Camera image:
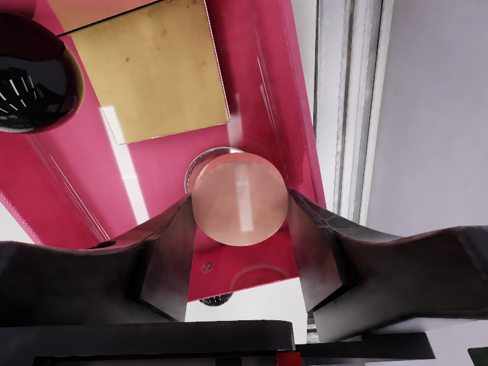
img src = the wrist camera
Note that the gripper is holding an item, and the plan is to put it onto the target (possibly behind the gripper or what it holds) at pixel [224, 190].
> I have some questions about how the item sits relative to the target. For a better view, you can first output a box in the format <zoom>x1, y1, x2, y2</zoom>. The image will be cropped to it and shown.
<zoom>190, 70, 390, 270</zoom>
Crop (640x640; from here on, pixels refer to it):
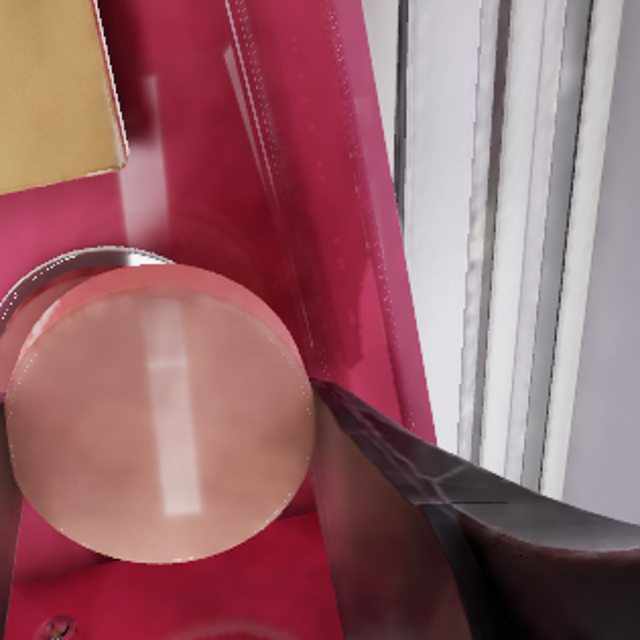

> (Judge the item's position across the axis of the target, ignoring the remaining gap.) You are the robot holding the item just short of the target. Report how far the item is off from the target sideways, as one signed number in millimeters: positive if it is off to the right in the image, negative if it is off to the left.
+9.7 mm

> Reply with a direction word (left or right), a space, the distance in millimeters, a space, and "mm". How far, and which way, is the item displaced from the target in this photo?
right 9.7 mm

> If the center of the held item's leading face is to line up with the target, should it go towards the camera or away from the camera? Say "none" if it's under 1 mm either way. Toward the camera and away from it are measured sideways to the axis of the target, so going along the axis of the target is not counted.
Away

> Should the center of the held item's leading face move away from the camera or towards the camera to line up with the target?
Away
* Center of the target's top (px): [111, 386]
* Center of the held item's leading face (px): [160, 404]
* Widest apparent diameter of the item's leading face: 293 px
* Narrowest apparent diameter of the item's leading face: 261 px
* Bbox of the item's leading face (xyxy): [13, 262, 306, 525]
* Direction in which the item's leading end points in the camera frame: [-0.02, -0.40, 0.91]
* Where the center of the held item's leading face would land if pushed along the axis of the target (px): [159, 377]
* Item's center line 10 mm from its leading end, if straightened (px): [160, 430]
